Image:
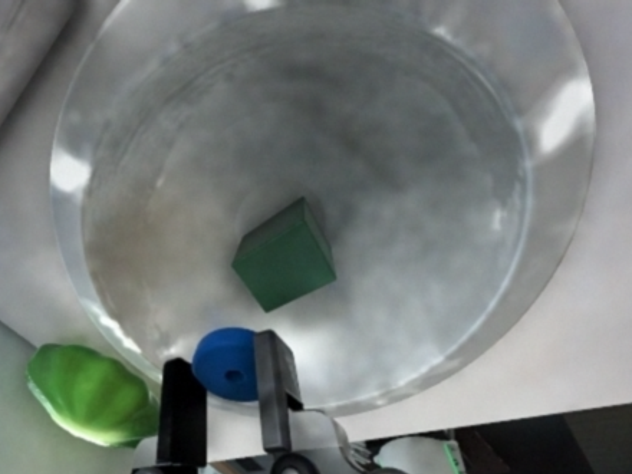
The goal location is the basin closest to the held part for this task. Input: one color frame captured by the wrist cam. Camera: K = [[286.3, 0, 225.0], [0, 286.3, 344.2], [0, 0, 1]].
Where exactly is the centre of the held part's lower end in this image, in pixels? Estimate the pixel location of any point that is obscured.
(239, 358)
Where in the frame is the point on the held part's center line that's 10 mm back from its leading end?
(235, 377)
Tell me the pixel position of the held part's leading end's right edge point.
(282, 364)
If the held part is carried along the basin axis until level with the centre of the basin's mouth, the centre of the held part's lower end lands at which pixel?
(241, 342)
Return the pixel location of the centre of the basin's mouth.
(274, 298)
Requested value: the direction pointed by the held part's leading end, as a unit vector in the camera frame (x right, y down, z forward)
[0.18, -0.69, 0.70]
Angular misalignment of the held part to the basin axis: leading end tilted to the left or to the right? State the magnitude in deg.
Right, 1.2°
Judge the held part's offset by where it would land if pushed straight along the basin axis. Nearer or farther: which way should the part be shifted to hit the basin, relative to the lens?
Nearer
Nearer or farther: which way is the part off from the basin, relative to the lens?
Farther
